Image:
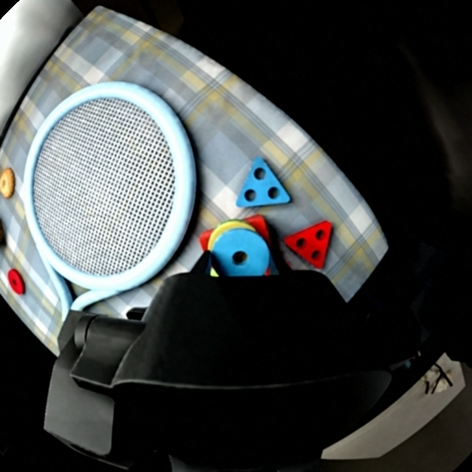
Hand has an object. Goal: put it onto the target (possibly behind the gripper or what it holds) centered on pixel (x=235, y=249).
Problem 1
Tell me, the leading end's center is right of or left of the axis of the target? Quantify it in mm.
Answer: 3 mm right
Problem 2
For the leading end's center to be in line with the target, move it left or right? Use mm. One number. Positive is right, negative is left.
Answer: -3
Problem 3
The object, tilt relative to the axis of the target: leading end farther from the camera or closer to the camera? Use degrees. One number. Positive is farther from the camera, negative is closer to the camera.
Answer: -1
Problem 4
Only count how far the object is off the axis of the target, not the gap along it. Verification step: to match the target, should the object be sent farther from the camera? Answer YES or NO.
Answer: NO
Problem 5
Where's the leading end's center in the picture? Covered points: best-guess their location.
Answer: (240, 255)
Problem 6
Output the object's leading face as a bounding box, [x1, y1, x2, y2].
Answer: [211, 227, 268, 280]
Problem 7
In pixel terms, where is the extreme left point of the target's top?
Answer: (208, 252)
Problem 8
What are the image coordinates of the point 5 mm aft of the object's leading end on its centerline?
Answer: (240, 257)
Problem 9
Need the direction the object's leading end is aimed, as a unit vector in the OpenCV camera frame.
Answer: [-0.01, -0.26, 0.97]
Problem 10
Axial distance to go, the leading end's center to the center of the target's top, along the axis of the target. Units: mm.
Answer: Can't tell exactly from this far: about 0 to 10 mm. A closer look would help.
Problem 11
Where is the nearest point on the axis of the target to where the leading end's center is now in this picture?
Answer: (235, 252)
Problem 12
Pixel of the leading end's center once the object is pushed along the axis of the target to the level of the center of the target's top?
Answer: (239, 252)
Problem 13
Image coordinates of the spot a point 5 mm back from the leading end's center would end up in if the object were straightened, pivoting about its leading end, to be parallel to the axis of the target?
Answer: (240, 257)
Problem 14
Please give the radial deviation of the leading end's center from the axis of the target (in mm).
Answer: 4
